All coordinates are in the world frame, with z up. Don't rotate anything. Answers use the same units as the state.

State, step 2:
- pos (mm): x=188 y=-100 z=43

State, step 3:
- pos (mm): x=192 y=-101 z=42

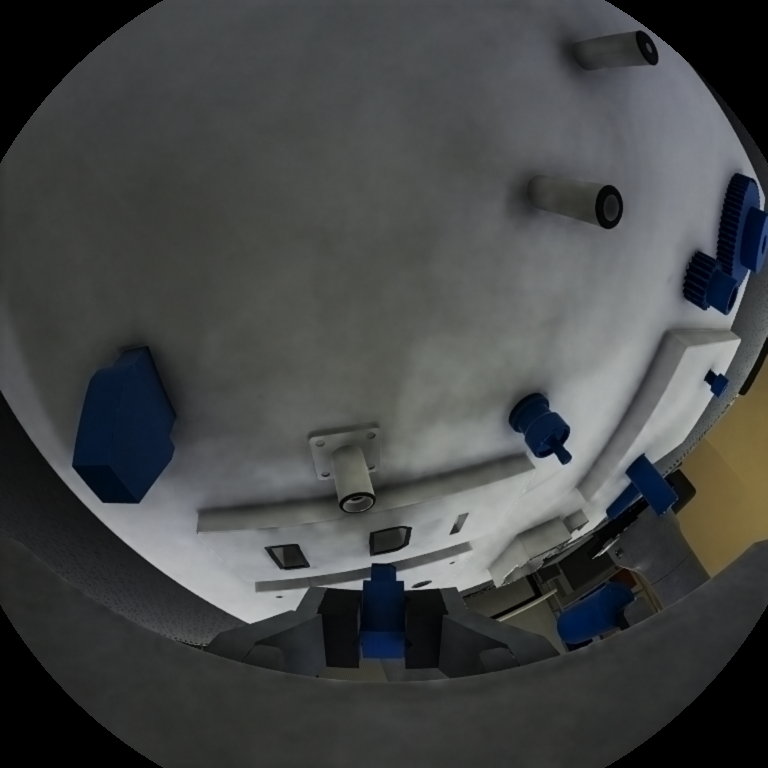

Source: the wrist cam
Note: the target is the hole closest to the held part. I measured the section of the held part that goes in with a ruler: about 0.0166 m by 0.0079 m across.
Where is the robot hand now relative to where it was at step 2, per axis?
x=4 y=-1 z=-1
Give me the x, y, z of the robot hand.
x=192 y=-101 z=42
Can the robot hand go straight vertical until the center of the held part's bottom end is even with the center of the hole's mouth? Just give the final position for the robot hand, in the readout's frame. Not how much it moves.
x=192 y=-101 z=29
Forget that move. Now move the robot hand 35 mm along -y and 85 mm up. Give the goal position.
x=192 y=-136 z=127
